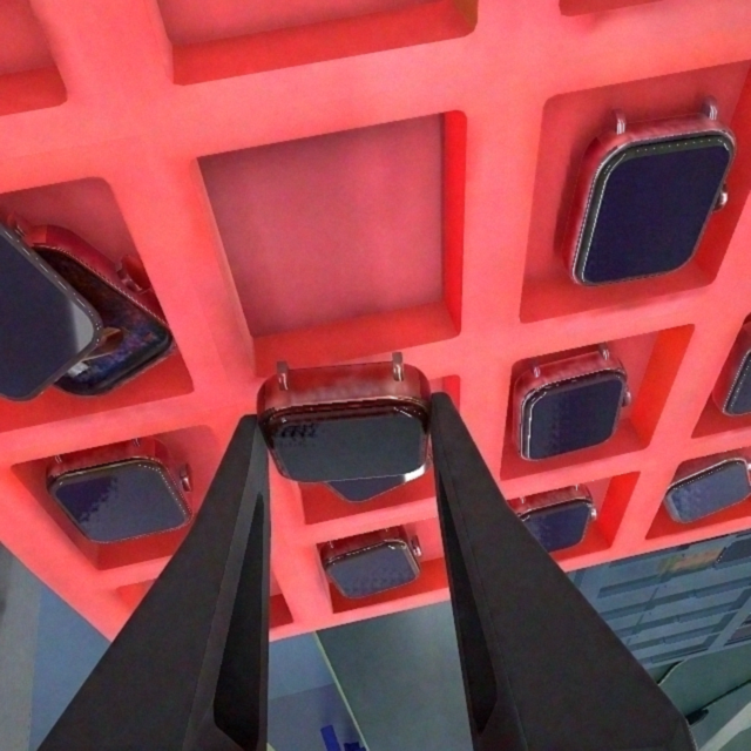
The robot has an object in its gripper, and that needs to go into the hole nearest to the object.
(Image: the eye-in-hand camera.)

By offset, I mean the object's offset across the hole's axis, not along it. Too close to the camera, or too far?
Too far.
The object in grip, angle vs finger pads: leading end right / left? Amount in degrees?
0°
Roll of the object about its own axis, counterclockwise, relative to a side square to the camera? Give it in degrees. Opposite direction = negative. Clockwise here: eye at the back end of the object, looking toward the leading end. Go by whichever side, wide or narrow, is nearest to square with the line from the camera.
2
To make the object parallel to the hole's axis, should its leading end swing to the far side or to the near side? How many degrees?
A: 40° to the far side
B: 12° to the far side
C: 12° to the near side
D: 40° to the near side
B
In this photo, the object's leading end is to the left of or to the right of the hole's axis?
left
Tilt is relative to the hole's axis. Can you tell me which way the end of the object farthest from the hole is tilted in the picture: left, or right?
Left
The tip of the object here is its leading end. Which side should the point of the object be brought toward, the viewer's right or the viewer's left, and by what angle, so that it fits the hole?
The viewer's left, 9°
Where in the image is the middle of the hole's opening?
(346, 264)
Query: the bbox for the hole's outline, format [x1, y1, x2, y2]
[183, 107, 468, 381]
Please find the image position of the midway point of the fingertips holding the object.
(345, 417)
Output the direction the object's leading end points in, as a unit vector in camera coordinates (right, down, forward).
[-0.08, -0.88, 0.46]
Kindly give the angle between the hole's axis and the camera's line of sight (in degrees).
42°
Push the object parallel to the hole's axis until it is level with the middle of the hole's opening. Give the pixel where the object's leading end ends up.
(328, 325)
